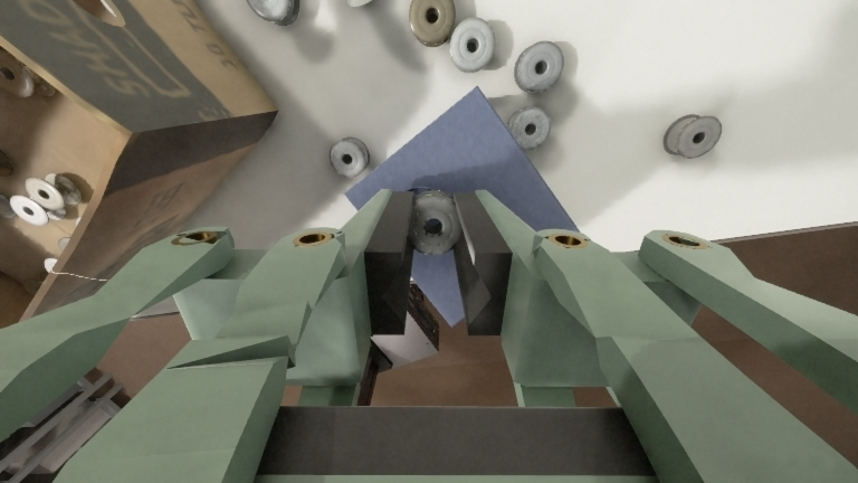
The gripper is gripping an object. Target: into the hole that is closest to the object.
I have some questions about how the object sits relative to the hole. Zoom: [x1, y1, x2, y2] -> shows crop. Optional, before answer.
[370, 140, 520, 290]
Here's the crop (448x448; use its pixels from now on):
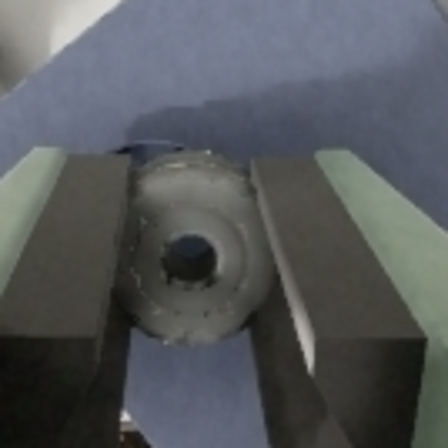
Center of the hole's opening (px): (152, 234)
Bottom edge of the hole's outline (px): (152, 326)
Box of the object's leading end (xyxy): [105, 149, 275, 314]
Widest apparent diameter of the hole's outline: 187 px
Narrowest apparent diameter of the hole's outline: 185 px
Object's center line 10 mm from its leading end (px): (191, 256)
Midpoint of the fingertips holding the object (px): (191, 243)
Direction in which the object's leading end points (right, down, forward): [0.01, -0.33, 0.94]
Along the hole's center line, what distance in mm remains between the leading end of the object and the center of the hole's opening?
Can't tell exactly when looking along the axis: roughly 2 to 14 mm. A side view would settle it.
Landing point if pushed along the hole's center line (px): (189, 232)
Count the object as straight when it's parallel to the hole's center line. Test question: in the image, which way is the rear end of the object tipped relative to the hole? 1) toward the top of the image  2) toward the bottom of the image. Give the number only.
2
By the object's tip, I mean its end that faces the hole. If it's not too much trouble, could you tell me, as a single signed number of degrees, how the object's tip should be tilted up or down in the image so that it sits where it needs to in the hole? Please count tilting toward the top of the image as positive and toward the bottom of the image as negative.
-12°
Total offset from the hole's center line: 5.0 mm
